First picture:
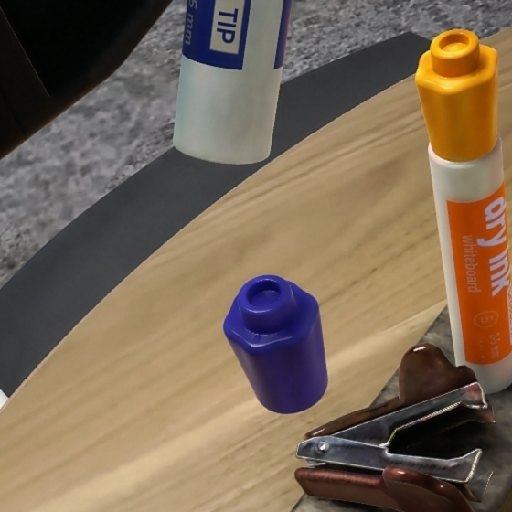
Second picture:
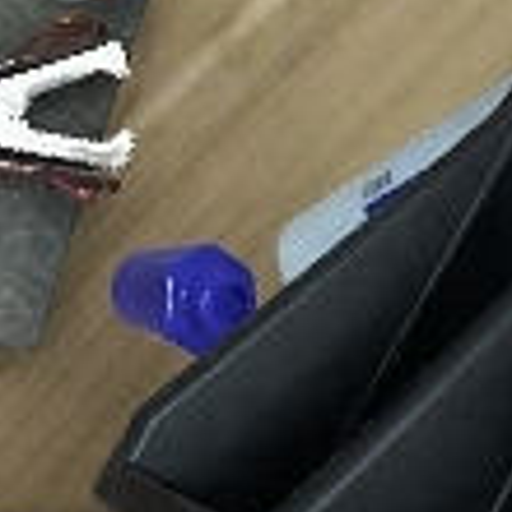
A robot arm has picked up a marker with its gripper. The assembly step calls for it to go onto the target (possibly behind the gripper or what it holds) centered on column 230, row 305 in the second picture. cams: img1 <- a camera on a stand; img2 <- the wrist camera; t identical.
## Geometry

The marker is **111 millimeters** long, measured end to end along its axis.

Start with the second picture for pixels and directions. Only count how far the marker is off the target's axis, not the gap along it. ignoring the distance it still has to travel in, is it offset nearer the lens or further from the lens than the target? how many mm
nearer the lens, 4.6 mm
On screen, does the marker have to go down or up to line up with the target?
Down
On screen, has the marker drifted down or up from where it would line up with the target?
Up
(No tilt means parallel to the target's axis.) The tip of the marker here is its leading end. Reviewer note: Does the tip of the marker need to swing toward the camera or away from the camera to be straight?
The tip needs to swing 8° away from the camera.
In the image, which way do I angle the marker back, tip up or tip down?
Tip up
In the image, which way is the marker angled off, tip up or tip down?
Tip down
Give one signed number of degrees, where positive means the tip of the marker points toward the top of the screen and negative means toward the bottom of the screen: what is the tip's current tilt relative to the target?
-29
